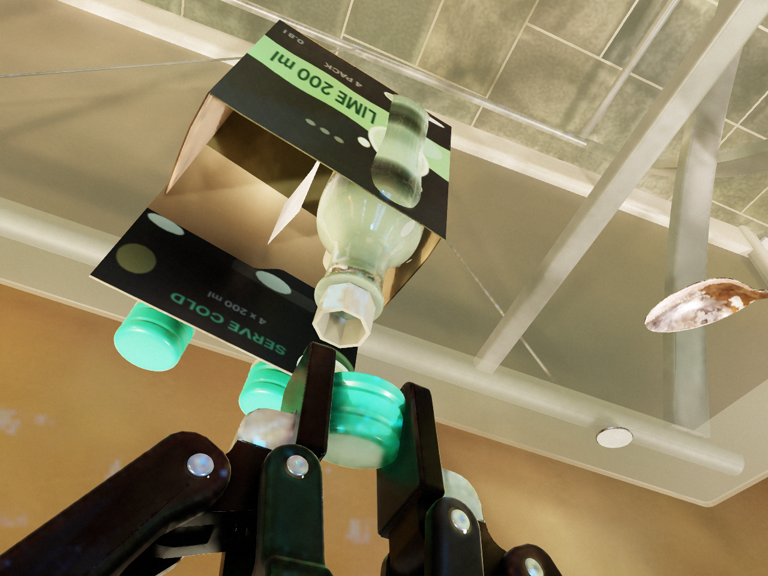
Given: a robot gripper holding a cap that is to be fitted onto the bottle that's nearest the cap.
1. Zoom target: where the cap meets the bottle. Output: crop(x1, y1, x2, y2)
crop(250, 270, 550, 570)
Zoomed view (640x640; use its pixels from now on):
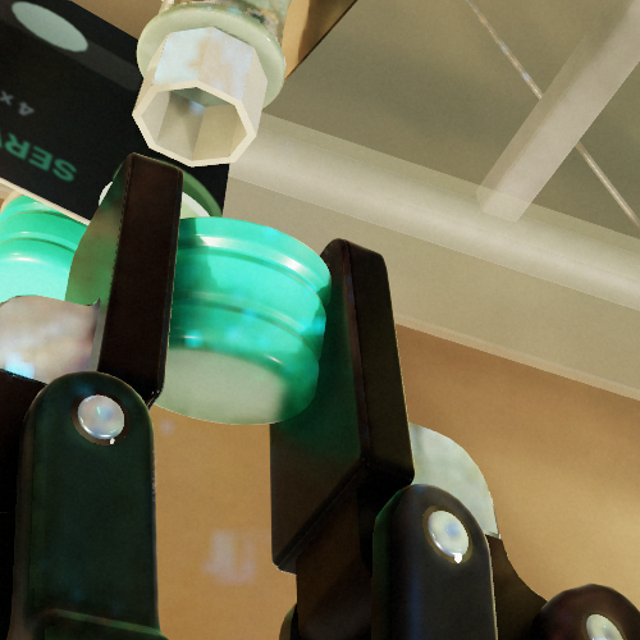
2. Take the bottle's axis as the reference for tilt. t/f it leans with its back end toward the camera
false
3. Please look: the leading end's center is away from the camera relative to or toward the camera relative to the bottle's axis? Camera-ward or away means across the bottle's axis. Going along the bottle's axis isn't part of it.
Toward
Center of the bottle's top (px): [194, 125]
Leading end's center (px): [235, 266]
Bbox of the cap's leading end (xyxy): [139, 214, 332, 312]
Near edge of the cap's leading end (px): [249, 219]
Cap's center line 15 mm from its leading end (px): [213, 374]
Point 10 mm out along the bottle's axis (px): [182, 169]
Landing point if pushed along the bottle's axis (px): [273, 80]
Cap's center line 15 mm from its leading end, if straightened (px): [214, 366]
